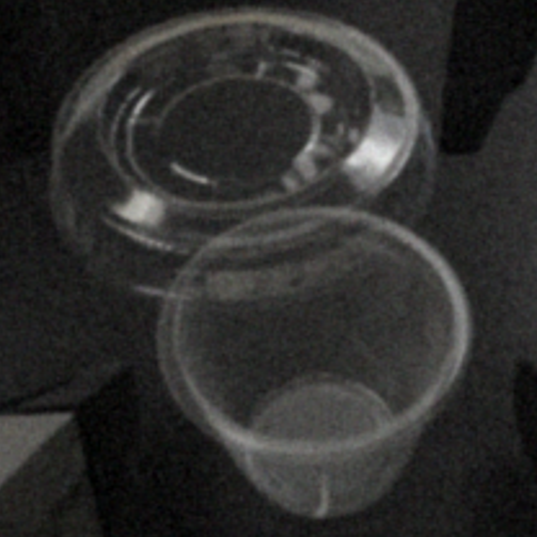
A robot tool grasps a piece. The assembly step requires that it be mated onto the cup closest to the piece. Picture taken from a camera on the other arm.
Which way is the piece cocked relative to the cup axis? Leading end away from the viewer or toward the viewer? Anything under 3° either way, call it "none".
none
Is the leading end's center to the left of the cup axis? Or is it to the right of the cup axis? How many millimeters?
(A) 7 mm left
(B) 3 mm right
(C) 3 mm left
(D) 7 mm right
A
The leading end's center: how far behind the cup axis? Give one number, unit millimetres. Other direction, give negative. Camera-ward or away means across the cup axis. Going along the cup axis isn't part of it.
6
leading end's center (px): (240, 155)
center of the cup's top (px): (313, 319)
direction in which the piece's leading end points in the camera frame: [0.00, 0.65, 0.76]
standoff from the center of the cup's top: 27 mm
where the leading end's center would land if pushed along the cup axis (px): (259, 293)
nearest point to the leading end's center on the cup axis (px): (302, 182)
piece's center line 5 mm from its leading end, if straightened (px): (236, 125)
